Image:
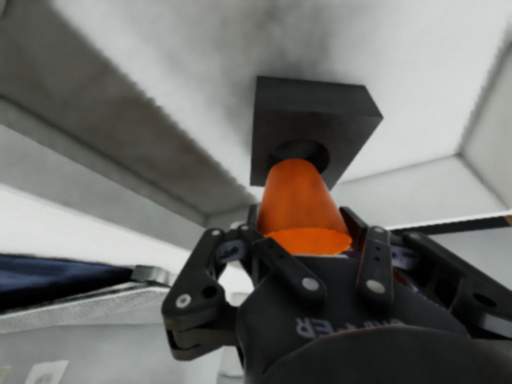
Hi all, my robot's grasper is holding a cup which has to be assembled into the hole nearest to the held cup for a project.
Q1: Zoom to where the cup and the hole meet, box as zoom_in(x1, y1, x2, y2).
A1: zoom_in(190, 110, 380, 300)
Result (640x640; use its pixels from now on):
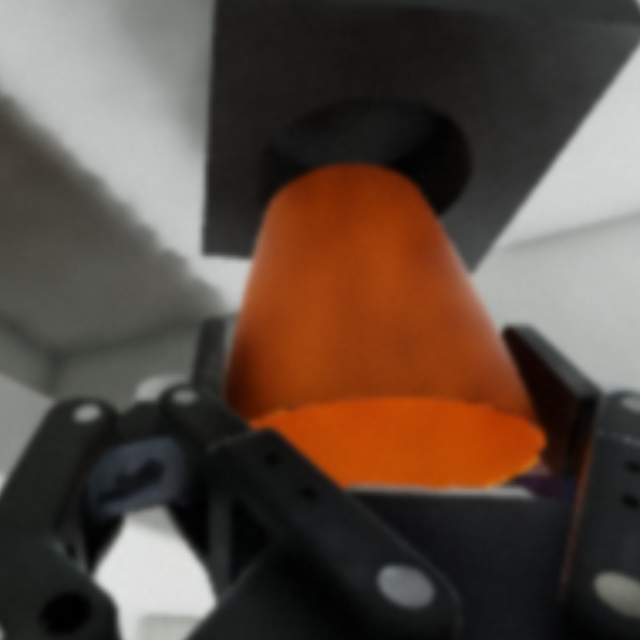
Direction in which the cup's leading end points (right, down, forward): [0.03, -0.81, 0.58]
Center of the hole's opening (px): (359, 182)
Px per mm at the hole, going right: 3.0
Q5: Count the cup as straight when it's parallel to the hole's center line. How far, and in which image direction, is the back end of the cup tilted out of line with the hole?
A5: 2° to the right
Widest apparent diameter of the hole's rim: 220 px
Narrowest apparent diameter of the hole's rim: 146 px
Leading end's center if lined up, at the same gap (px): (364, 224)
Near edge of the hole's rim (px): (353, 98)
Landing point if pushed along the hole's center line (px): (339, 177)
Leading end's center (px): (342, 219)
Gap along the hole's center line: 18.6 mm
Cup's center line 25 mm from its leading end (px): (350, 282)
